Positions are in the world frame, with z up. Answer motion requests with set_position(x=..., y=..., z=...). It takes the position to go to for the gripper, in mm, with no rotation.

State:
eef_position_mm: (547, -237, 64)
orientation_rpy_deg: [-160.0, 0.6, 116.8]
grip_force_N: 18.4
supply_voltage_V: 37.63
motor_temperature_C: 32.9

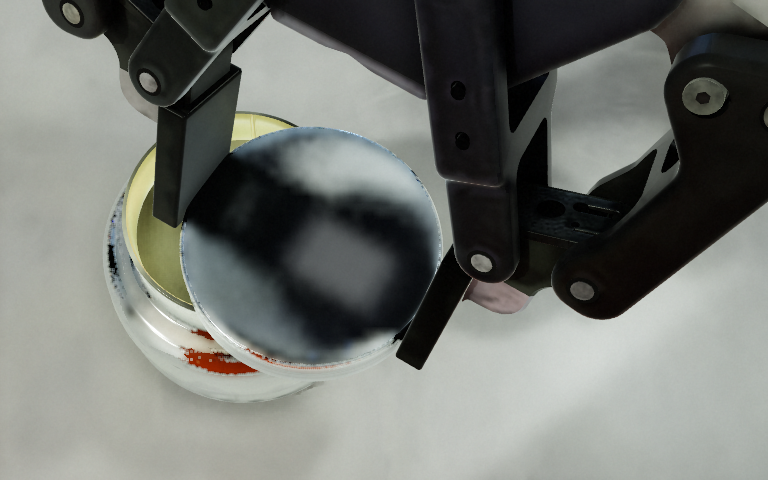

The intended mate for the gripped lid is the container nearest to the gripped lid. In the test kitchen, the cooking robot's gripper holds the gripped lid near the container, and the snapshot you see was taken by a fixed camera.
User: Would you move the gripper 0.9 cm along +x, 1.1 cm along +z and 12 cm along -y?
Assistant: set_position(x=556, y=-357, z=75)
